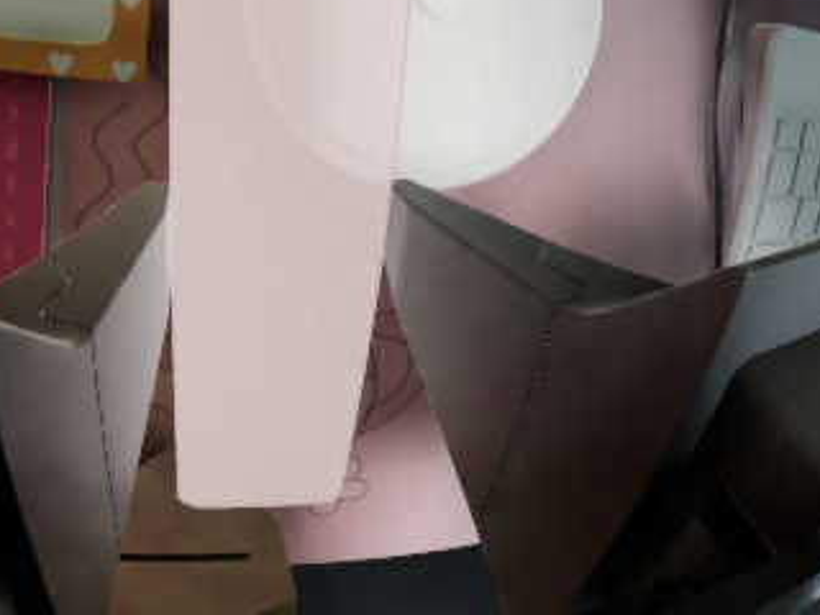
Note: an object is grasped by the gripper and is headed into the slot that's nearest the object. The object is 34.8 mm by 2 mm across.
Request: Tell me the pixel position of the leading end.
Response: (259, 503)
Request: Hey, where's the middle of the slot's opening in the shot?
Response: (176, 558)
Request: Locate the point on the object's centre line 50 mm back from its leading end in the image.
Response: (273, 340)
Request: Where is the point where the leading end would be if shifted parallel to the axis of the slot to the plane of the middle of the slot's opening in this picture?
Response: (255, 577)
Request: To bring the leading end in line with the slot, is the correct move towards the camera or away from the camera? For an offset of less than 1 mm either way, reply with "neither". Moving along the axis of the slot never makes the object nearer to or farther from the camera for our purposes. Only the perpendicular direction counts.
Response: Away
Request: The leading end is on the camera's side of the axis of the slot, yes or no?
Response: Yes
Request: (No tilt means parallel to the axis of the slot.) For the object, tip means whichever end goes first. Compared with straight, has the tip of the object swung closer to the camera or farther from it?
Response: farther
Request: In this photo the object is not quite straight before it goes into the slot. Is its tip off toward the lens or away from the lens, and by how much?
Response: Away from the lens, 12°
